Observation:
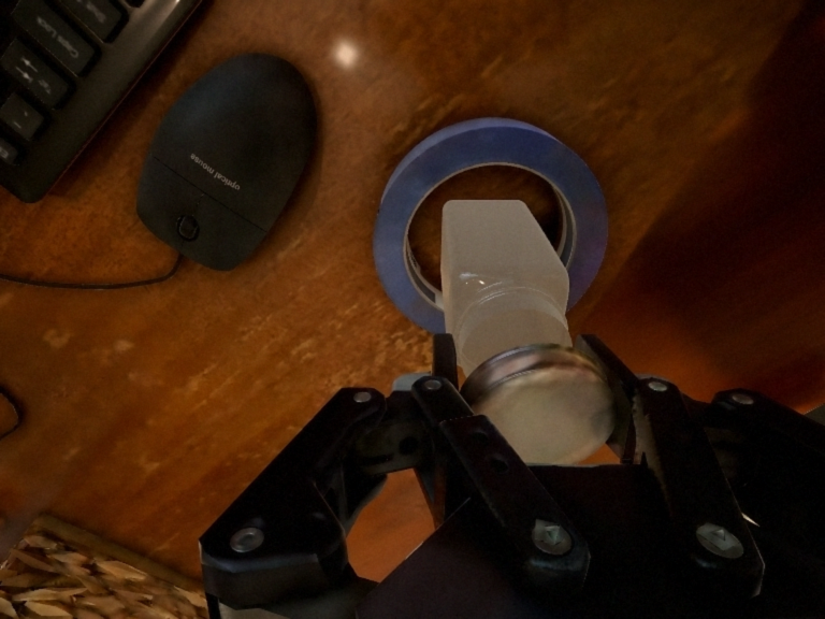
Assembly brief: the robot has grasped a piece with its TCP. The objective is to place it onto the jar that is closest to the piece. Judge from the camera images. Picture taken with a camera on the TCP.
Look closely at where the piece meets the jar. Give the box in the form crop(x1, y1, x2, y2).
crop(400, 260, 660, 520)
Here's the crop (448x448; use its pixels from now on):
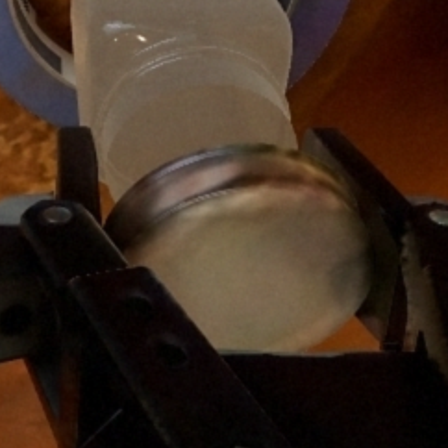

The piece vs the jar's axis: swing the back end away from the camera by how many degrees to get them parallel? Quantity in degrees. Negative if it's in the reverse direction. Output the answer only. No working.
-4

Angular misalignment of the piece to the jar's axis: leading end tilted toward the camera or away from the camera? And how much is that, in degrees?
toward, 4°

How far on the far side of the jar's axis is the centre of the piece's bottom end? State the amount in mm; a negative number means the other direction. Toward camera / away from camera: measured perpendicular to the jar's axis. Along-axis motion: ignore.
+5

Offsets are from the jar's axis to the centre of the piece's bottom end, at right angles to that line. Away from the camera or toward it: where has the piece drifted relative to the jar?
Away from it
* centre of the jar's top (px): (201, 166)
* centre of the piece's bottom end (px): (226, 242)
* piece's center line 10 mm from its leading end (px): (240, 285)
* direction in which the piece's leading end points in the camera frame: [-0.01, -0.56, 0.83]
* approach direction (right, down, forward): [0.02, -0.51, 0.86]
